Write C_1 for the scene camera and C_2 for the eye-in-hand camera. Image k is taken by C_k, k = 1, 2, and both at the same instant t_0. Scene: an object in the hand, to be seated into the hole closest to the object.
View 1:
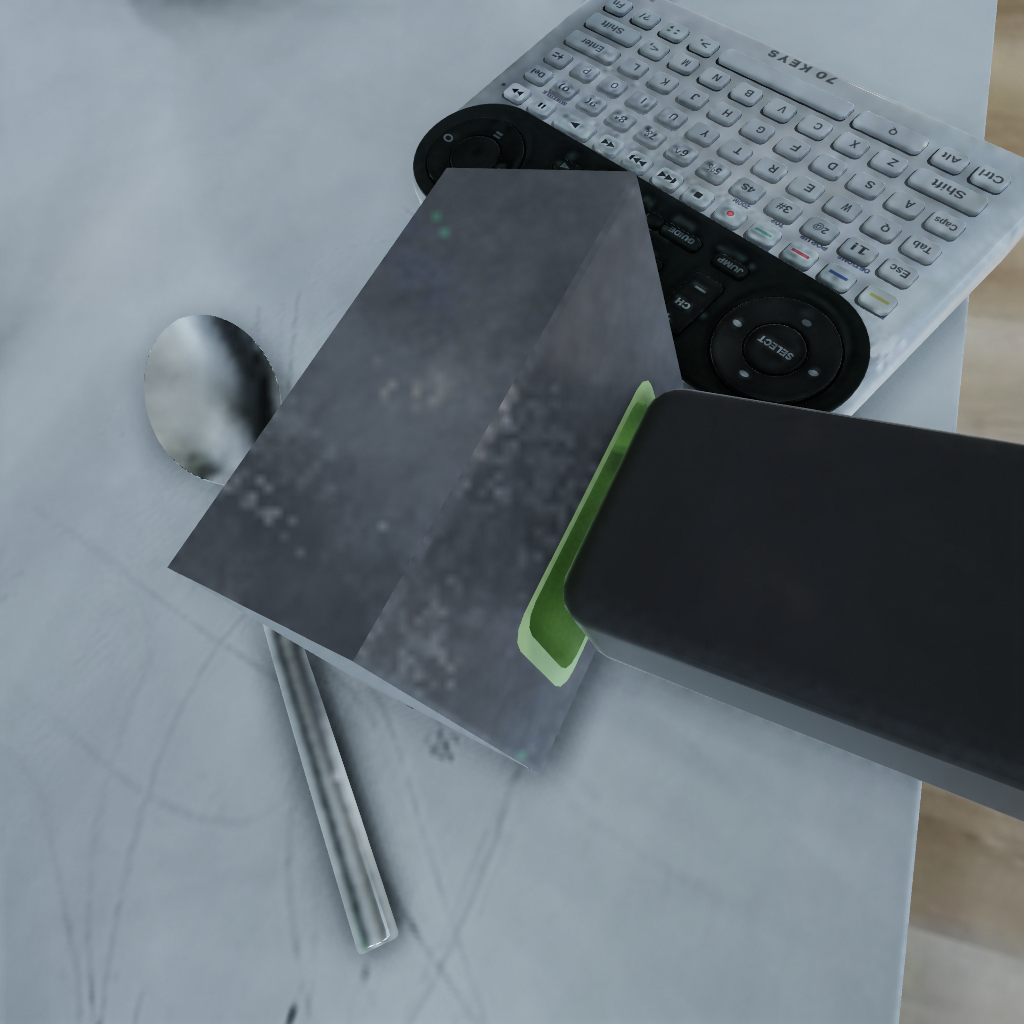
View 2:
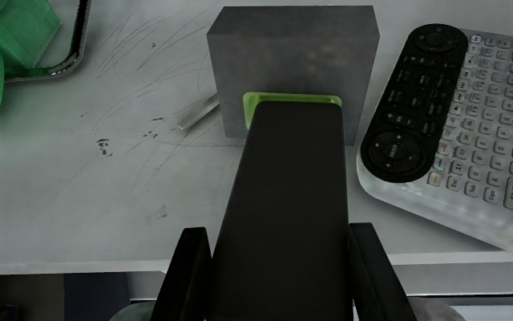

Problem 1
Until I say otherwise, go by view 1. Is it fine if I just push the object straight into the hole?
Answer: No. Move the object 0.0040 m toward the bottom of the picture and 0.0017 m toward the viewer. Then push it straight in.
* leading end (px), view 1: (618, 516)
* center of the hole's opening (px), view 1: (603, 535)
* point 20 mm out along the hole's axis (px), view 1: (713, 569)
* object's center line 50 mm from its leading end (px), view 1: (936, 603)
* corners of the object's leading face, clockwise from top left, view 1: (650, 387), (672, 455), (587, 640), (550, 592)
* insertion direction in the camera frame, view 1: [-0.83, -0.26, 0.50]
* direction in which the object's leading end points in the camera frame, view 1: [-0.82, -0.25, 0.51]
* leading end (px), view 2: (298, 116)
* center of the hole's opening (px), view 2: (290, 115)
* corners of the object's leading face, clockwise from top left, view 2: (260, 98), (339, 101), (334, 134), (262, 130)
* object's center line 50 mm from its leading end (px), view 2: (290, 187)
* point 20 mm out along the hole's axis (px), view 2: (287, 139)
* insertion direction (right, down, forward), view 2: [0.17, -0.73, 0.66]
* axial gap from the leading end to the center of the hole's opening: 0.0010 m
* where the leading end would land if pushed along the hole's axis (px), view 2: (298, 115)
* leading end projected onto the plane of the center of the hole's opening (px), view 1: (613, 514)

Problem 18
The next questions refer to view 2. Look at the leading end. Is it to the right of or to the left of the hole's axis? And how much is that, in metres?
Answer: right, 0.0044 m

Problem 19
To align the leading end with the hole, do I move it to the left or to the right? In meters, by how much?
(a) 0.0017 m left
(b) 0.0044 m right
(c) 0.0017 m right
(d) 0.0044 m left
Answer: d

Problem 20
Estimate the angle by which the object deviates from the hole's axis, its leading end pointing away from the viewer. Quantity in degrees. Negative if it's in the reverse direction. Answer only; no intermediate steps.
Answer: 1
